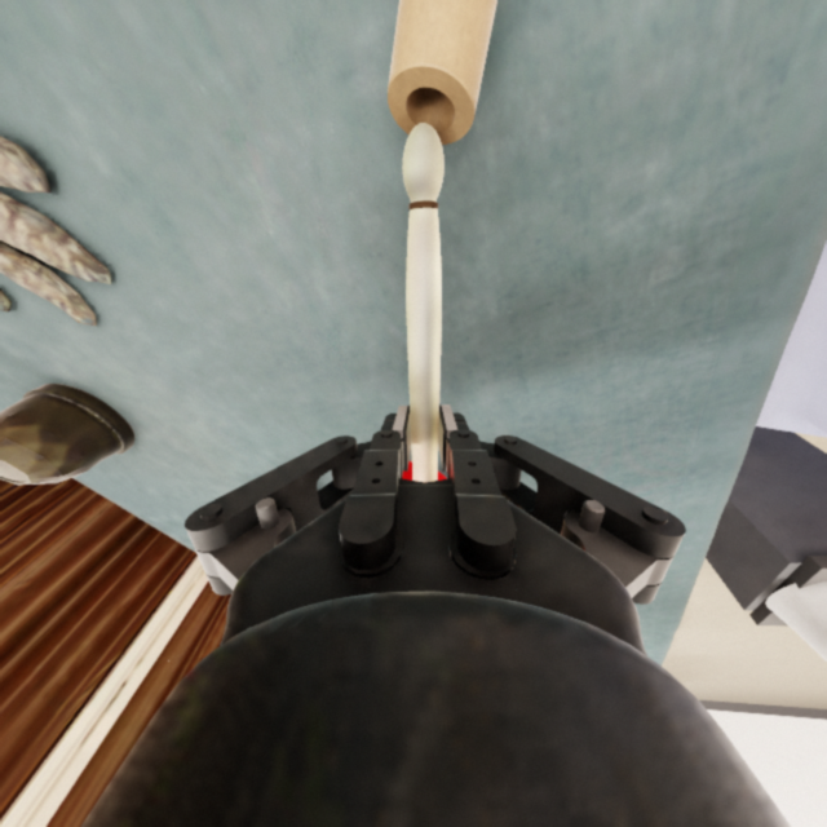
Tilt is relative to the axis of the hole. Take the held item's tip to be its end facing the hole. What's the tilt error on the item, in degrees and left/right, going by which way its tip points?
13.3° left
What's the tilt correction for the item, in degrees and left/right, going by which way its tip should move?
13.3° right
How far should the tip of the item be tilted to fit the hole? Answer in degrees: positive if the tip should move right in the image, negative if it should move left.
+13.3°
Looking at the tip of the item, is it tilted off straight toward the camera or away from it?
Toward
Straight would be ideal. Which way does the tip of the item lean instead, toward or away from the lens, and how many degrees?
Toward the lens, 15.8°
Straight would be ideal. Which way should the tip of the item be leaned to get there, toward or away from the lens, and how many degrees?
Away from the lens, 15.8°
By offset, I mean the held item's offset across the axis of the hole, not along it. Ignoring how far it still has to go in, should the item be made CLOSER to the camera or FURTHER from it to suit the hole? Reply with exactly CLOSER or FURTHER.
CLOSER
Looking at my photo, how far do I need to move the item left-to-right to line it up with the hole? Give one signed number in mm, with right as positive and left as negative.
+2 mm
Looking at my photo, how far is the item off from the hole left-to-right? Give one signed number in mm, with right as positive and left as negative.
-2 mm
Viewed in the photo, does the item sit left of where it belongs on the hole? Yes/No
Yes
